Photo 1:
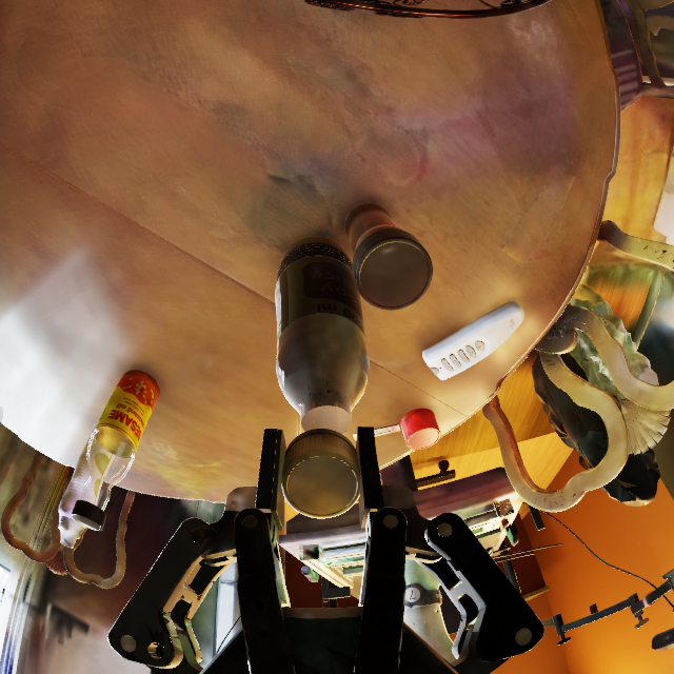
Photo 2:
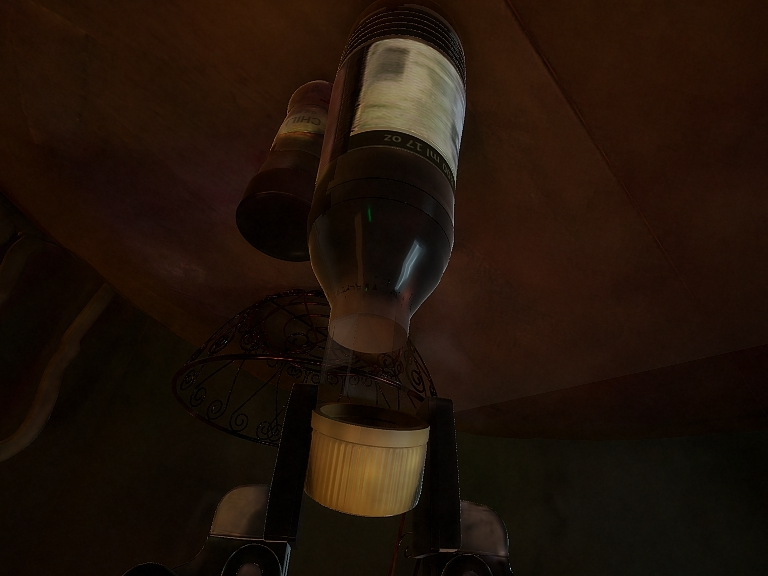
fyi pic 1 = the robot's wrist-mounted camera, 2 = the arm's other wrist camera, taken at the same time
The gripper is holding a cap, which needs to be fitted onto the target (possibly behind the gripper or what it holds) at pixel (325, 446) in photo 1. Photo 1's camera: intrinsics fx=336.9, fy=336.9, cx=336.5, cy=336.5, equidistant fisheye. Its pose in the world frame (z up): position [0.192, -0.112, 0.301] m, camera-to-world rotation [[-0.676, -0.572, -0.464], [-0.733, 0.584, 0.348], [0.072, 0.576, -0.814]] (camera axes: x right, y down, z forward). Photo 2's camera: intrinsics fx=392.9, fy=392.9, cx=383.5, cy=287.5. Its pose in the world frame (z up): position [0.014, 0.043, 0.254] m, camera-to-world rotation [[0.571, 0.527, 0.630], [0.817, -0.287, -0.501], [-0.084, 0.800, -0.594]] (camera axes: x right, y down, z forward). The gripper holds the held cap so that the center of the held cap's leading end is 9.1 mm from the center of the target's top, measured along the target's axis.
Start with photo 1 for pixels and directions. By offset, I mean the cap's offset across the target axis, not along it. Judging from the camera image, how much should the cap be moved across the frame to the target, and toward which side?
2.6 mm toward the right
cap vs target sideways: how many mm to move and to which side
2.6 mm, right
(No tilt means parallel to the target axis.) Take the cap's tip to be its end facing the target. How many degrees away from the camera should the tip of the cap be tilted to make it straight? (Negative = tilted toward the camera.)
-29°
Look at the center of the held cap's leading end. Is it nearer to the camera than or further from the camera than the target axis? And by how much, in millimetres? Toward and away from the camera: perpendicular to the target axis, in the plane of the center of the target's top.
Further, 0.1 mm
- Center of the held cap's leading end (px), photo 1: [320, 463]
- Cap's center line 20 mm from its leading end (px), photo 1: [321, 486]
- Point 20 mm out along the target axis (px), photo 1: [328, 483]
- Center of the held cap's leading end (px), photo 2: [371, 414]
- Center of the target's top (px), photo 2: [365, 382]
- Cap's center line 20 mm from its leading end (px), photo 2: [360, 490]
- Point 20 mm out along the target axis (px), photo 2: [357, 454]
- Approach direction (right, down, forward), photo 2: [0.08, -0.80, 0.59]
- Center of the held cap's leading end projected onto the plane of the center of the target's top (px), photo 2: [374, 383]
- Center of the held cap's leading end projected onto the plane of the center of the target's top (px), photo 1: [320, 446]
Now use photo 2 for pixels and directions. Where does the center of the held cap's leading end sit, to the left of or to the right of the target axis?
Right
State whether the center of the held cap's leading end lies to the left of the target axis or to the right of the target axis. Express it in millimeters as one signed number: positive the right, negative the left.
2.6
